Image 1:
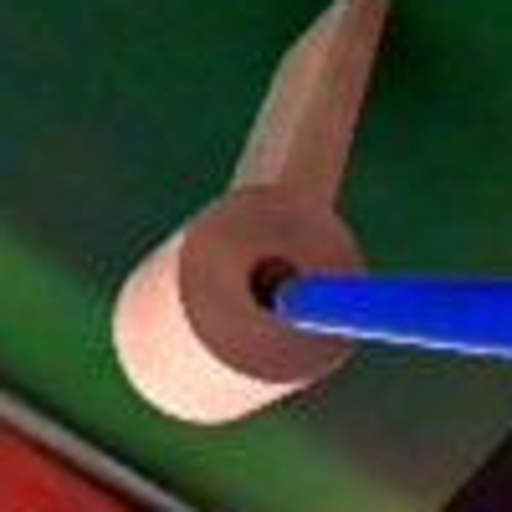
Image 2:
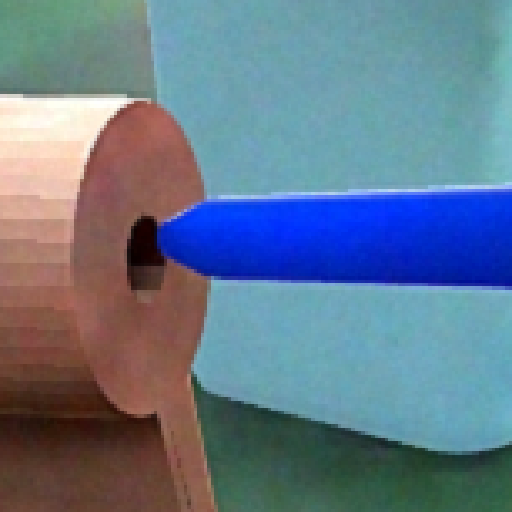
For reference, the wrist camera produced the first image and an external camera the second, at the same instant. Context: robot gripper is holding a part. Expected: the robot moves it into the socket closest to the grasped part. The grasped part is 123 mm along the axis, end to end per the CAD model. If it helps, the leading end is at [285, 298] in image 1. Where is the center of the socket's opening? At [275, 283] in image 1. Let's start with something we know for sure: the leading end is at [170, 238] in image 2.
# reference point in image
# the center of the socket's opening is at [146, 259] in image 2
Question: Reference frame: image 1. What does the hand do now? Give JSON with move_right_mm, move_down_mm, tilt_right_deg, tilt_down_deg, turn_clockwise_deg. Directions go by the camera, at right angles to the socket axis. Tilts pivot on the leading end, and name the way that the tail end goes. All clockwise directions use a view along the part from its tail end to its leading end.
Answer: {"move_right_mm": -0.2, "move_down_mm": -2.7, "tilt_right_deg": -12, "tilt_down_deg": -14, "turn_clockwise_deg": 0}
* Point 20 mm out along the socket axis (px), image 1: [333, 244]
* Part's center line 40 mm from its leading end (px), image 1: [479, 313]
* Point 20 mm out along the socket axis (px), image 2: [371, 265]
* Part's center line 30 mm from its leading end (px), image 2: [466, 237]
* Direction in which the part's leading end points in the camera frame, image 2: [-0.86, -0.03, 0.50]
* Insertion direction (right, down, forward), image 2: [-0.98, -0.04, 0.21]
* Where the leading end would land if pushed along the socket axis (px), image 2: [135, 238]
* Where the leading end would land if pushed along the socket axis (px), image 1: [277, 304]
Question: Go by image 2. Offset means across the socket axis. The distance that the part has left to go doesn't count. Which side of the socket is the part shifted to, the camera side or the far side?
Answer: The camera side, 2.1 mm.
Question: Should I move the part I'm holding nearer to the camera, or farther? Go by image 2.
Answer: I should move it farther.
